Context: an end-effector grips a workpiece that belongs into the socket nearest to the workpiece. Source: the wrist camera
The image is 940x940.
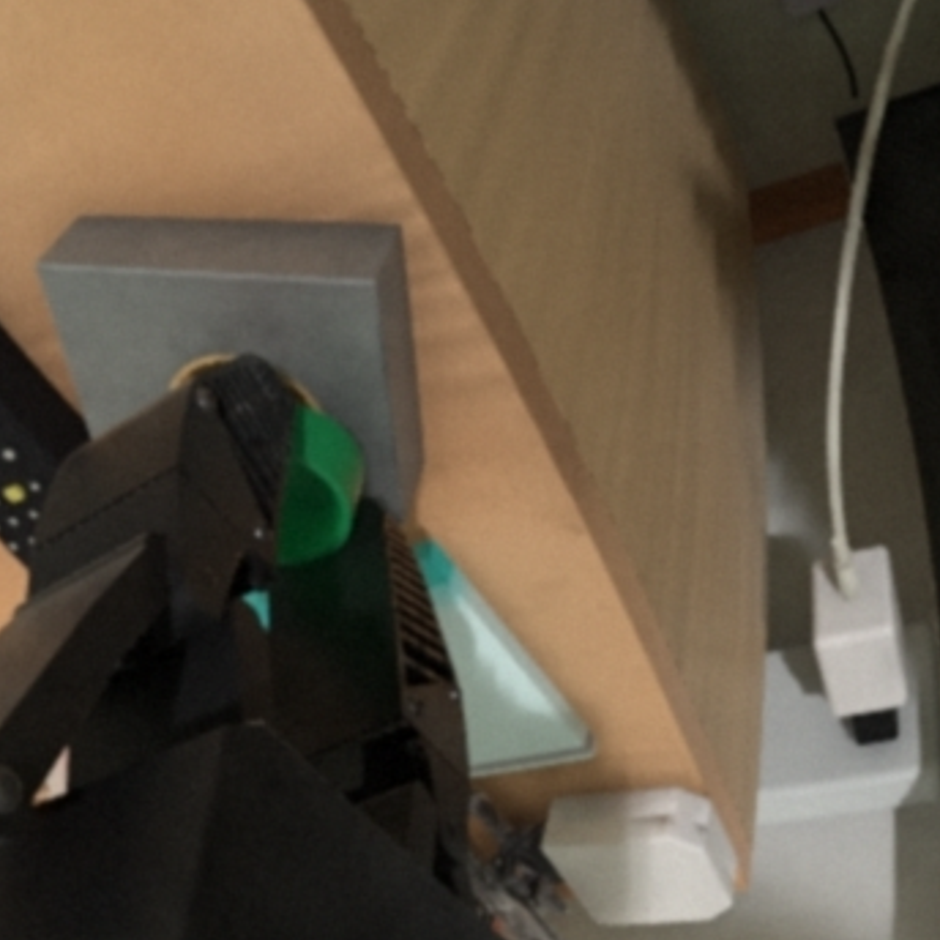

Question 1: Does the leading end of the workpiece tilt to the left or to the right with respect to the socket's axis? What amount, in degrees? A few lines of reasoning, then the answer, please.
Leading end at (289, 457)
10 mm back along its center line: (278, 490)
If it were straight, that would be at (273, 492)
The difference has a component of 3.6 px to the right
At about 5.19 px/mm, that's 3.6 / 5.19 = 0.7 mm
Its tail end leans asin(0.7 / 10) = 4° that way, so its leading end points to the left
So: left, 4°

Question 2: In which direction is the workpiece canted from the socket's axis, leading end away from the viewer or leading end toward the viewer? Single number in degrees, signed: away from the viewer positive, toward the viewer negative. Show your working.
Leading end at (289, 457)
10 mm back along its center line: (278, 490)
If it were straight, that would be at (273, 492)
The difference has a component of 3.0 px toward the viewer
At about 3.38 px/mm, that's 3.0 / 3.38 = 0.9 mm
Its tail end leans asin(0.9 / 10) = 5° that way, so its leading end points away from the viewer
So: 5

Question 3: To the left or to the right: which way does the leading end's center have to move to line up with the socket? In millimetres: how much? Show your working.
Leading end at (289, 457), socket at (247, 424)
Gap along the axis ≈ 4.7 mm
Pushed straight in, it lands at (297, 442)
Its miss has a component of 52.5 px to the right
Scale that way ≈ 4.92 px/mm
Offset = 52.5 / 4.92 = 10.7 mm
So: left, 10.7 mm

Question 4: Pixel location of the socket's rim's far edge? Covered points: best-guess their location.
(225, 471)

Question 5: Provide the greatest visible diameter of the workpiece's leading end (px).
152 px

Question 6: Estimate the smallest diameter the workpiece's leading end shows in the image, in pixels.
111 px

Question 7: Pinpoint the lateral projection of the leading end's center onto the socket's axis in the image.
(239, 439)
